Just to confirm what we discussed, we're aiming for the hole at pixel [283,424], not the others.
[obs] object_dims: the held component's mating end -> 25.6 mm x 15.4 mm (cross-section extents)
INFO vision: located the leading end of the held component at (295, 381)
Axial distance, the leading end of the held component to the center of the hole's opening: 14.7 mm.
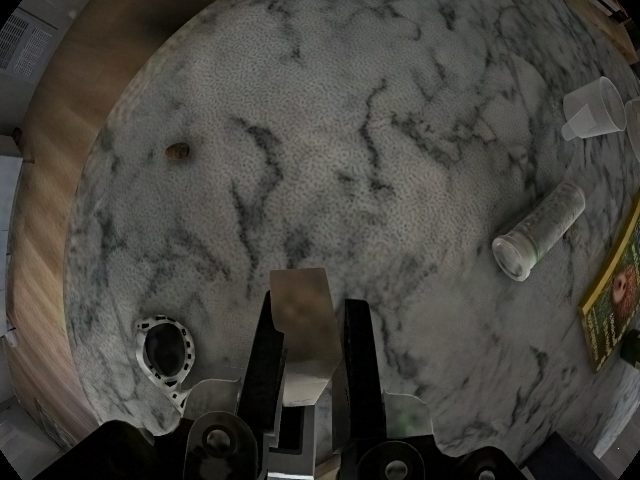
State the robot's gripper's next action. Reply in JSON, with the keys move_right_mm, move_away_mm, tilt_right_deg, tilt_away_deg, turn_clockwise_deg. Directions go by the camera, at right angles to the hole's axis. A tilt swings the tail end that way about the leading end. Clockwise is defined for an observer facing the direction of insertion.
{"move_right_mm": -11.5, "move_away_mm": -15.6, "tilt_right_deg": 0, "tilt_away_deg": 13, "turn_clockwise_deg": 10}
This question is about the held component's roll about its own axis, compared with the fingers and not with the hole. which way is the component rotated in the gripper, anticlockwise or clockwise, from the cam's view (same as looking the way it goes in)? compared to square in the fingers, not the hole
anticlockwise
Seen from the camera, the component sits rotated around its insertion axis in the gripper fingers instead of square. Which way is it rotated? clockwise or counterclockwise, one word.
counterclockwise
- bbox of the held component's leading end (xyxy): [278, 356, 315, 408]
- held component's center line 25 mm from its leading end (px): (295, 369)
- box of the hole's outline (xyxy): [264, 399, 301, 449]
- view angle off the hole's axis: 16.4 degrees
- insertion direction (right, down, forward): [0.00, 0.82, 0.57]
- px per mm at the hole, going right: 2.0
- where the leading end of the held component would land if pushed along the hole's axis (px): (297, 392)
